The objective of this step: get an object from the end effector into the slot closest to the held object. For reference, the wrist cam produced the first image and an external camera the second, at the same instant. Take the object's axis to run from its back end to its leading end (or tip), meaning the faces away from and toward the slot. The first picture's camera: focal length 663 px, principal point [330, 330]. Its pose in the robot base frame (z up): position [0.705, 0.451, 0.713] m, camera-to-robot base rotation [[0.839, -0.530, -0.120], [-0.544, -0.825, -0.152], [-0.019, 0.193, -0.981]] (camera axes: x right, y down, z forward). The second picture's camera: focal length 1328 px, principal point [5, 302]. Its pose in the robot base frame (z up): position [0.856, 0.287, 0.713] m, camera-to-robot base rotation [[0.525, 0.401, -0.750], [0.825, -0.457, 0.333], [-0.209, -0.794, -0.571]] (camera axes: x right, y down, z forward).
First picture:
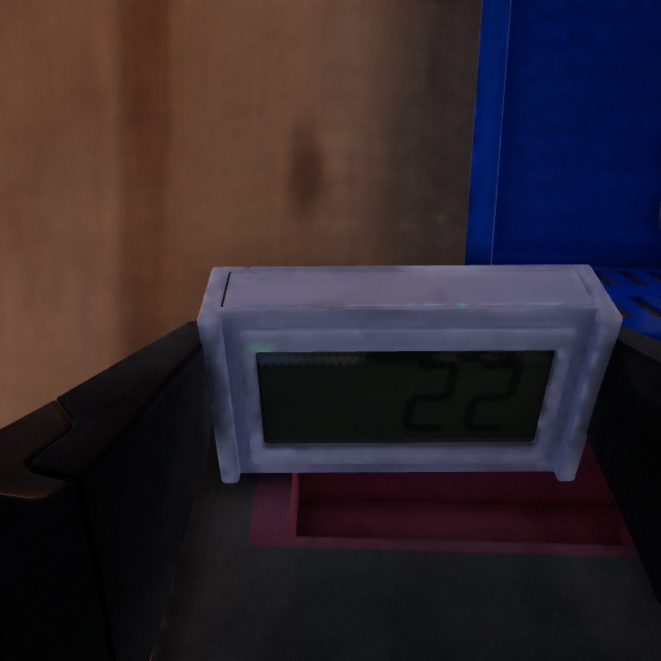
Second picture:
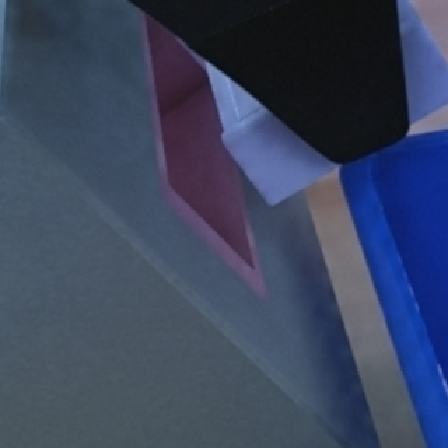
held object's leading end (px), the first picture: [394, 451]
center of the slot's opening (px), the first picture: [475, 488]
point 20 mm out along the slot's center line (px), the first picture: [495, 412]
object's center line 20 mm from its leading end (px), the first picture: [400, 361]
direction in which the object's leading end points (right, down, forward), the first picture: [0.01, 0.81, 0.58]
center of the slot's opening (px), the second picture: [193, 124]
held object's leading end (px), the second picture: [221, 88]
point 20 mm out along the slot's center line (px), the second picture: [294, 47]
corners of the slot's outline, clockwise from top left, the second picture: [143, 2], [212, 77], [255, 272], [168, 185]
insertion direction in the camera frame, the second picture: [-0.73, 0.54, 0.42]
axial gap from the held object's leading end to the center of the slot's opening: 4 mm
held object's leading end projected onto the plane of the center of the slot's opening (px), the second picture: [202, 102]
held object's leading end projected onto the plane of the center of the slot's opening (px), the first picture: [392, 465]
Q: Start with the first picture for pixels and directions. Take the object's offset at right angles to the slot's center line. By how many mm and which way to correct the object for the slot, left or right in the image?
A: 15 mm right
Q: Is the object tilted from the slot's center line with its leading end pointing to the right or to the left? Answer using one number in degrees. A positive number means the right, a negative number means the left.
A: 2
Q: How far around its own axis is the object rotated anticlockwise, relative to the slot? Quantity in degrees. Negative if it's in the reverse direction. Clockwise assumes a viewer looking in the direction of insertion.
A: 2
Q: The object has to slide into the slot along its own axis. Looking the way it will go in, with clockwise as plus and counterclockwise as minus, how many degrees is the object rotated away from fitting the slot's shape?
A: -2°
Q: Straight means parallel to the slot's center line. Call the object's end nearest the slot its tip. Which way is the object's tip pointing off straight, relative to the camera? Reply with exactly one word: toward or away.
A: toward
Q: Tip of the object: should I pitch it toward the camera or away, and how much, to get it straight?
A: Away, 6°
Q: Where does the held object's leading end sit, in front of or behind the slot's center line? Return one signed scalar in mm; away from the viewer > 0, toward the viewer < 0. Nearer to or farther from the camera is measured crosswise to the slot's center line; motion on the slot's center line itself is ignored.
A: 1
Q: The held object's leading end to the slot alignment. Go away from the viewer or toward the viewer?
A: toward
